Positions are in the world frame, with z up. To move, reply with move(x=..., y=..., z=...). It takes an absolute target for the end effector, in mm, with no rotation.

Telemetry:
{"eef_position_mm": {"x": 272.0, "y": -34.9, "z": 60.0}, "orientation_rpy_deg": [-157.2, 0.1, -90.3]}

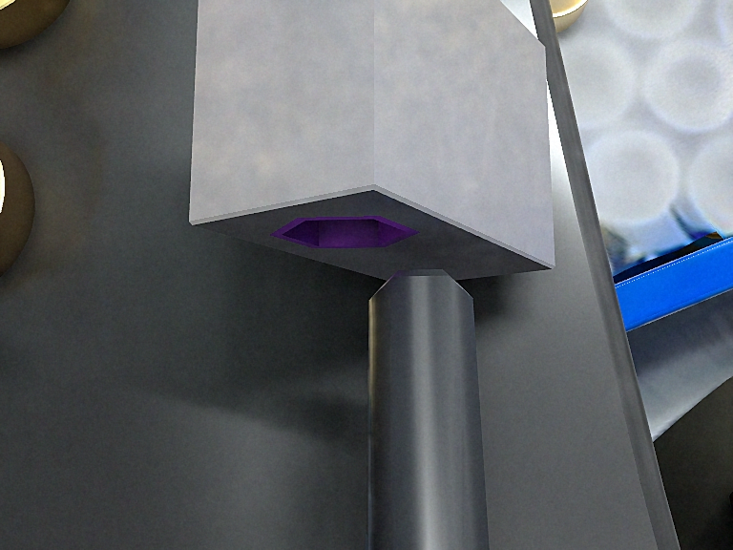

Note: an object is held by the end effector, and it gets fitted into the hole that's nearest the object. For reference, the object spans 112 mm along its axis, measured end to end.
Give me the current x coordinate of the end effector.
272.0 mm
